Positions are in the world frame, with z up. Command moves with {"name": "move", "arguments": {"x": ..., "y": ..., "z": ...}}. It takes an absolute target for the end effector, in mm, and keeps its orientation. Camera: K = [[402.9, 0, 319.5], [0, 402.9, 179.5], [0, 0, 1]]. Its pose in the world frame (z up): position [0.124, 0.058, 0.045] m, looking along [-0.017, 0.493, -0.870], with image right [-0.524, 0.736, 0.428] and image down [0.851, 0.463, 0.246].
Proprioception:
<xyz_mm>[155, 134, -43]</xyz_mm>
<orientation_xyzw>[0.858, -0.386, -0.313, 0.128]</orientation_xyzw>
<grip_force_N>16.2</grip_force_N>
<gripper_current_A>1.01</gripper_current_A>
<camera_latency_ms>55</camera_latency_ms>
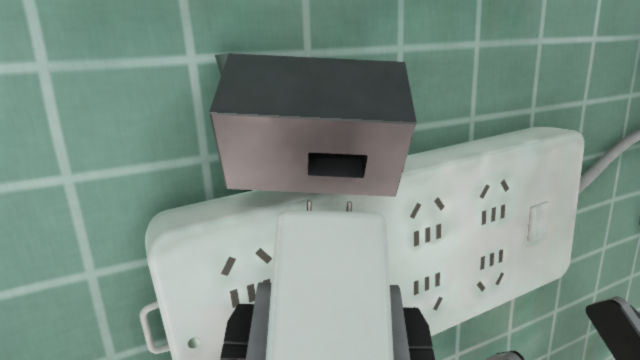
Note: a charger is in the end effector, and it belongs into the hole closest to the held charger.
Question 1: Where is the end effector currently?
[155, 134, -43]

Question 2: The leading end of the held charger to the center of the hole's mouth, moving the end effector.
{"name": "move", "arguments": {"x": 143, "y": 129, "z": -43}}
